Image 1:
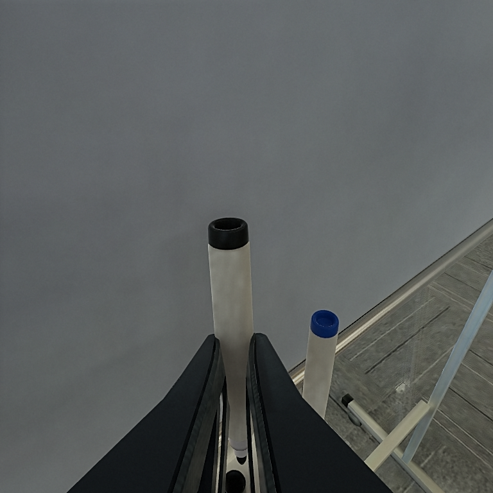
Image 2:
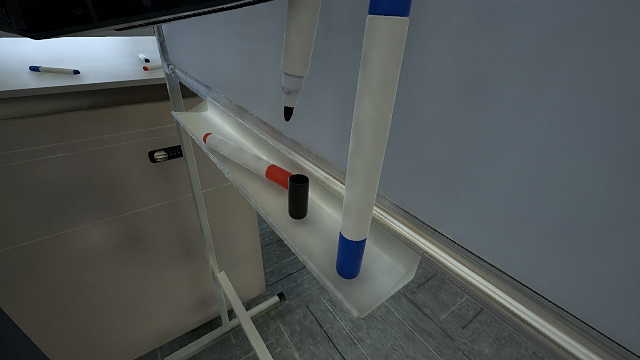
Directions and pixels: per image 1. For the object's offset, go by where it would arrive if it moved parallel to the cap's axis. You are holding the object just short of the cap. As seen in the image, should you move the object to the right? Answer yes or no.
No
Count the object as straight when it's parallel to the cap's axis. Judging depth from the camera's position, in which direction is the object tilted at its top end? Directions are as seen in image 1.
Away from the camera's position
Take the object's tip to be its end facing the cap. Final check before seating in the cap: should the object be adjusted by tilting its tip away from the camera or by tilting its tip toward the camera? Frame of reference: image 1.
It should be adjusted by tilting its tip 9.6° away from the camera.
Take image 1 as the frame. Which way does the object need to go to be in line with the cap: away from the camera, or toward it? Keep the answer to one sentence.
It needs to go away from the camera.
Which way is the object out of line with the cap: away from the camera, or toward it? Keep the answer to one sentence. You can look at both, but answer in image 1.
It is out of line toward the camera.
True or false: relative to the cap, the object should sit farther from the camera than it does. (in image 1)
True
